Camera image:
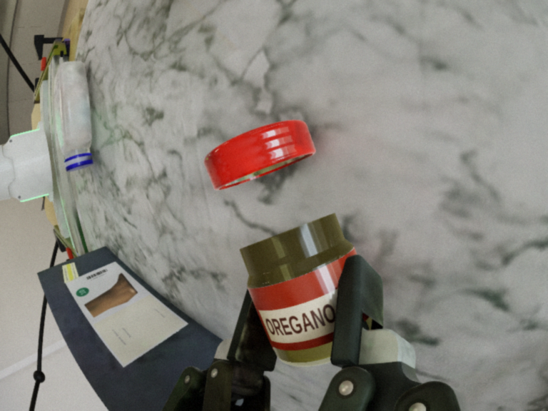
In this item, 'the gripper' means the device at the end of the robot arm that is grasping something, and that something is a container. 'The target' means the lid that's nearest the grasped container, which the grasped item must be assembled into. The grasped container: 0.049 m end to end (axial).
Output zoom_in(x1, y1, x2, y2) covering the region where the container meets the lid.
zoom_in(140, 111, 440, 411)
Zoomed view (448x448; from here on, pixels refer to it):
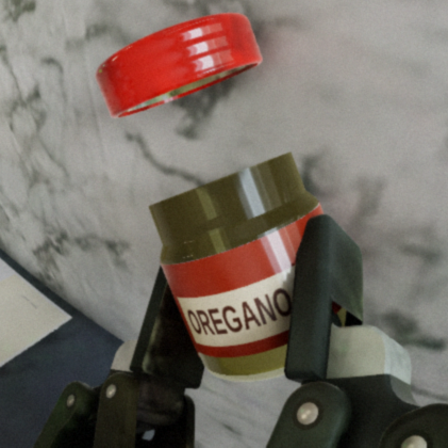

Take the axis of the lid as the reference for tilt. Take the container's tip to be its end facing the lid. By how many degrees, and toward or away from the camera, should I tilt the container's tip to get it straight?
11 degrees, toward the camera.

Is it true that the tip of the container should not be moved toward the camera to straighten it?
No

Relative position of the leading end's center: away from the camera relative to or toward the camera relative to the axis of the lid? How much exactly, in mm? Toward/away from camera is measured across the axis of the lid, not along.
Hard to tell from this view: probably between 17 mm toward and 1 mm away. I'd look again from closer, or from another side.
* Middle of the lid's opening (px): (187, 90)
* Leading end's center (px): (219, 179)
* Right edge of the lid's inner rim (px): (257, 64)
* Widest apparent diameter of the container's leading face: 152 px
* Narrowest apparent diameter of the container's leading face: 3 px
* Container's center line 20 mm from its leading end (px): (246, 249)
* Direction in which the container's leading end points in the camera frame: [-0.35, -0.93, 0.13]
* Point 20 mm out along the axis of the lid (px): (213, 159)

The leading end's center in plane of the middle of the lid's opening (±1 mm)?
No
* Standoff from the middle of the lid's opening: 25 mm
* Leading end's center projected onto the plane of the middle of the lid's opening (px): (185, 89)
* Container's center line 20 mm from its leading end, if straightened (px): (244, 246)
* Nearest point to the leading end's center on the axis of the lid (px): (220, 176)
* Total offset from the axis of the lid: 4 mm
